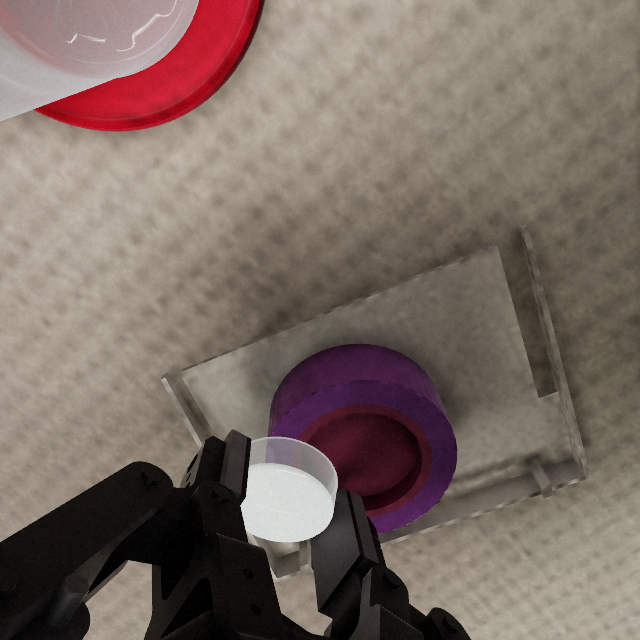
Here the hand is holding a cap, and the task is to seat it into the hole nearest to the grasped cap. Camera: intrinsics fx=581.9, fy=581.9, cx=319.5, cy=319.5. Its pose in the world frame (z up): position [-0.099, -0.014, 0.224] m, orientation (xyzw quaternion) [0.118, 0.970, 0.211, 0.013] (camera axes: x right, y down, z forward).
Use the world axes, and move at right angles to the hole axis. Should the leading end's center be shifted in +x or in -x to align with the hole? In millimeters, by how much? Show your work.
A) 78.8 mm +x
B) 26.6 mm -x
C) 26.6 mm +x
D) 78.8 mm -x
Move right ≈ 27.4 mm, along [-0.98, 0.20, 0.00]
Move away from the camera ≈ 1.4 mm, along [0.20, 0.98, 0.00]
x: 27.4 × -0.98 + 1.4 × 0.2 = -26.6 mm
Answer: B

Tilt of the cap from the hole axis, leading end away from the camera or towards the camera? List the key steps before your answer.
Leading end at [283, 476]
10 mm back along its center line: [278, 500]
If it were straight, that would be at [282, 497]
The difference has a component of 3.2 px away from the camera
At about 2.4 px/mm, that's 3.2 / 2.4 = 1.3 mm
Its back end leans asin(1.3 / 10) = 7° that way, so its leading end points towards the camera
Answer: towards

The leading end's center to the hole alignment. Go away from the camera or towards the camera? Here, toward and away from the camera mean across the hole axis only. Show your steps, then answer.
Leading end at [283, 476], hole at [361, 464]
Gap along the axis ≈ 6.6 mm
Pushed straight in, it lands at [284, 464]
Its miss has a component of 3.2 px towards the camera
Scale that way ≈ 2.29 px/mm
Offset = 3.2 / 2.29 = 1.4 mm
Answer: away

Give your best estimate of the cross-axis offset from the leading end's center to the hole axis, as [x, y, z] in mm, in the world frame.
[-26.5, 6.7, 0.0]

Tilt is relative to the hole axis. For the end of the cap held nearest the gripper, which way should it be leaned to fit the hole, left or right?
right

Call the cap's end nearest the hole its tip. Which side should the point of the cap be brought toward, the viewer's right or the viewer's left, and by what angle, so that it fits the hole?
The viewer's left, 9°

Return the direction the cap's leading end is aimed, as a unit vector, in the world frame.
[-0.17, -0.10, -0.98]

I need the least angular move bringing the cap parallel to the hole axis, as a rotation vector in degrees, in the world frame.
[6, -10, 0]

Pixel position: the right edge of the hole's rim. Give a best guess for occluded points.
[422, 461]

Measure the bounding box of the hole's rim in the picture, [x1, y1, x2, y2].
[300, 412, 422, 511]

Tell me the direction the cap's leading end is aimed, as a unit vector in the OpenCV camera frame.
[0.12, -0.53, 0.84]

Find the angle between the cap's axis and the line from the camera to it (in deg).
49

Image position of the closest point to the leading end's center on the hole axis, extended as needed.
[363, 476]
